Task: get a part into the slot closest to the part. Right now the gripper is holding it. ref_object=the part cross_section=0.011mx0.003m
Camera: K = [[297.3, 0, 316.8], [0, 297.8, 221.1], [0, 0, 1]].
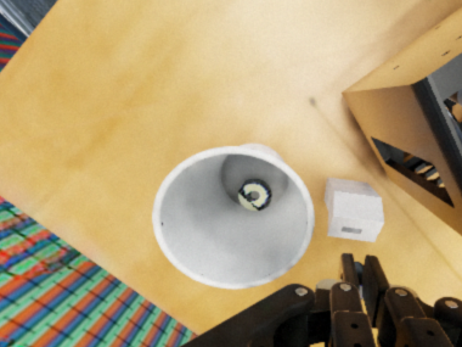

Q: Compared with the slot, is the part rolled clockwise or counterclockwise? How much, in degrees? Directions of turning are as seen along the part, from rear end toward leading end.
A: Unclear from this view: probably between 7° clockwise and 21° counterclockwise. A closer look or another angle would help.
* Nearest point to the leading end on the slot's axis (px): (352, 264)
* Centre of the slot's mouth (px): (351, 230)
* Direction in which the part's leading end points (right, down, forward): [0.11, -0.81, 0.58]
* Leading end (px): (355, 262)
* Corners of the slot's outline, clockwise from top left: (342, 226), (362, 229), (360, 234), (340, 231)
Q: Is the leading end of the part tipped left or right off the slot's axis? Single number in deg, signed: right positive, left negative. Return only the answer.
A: 4
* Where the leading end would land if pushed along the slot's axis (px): (354, 228)
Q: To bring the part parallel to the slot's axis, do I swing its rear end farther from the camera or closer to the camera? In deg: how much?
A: 4° closer
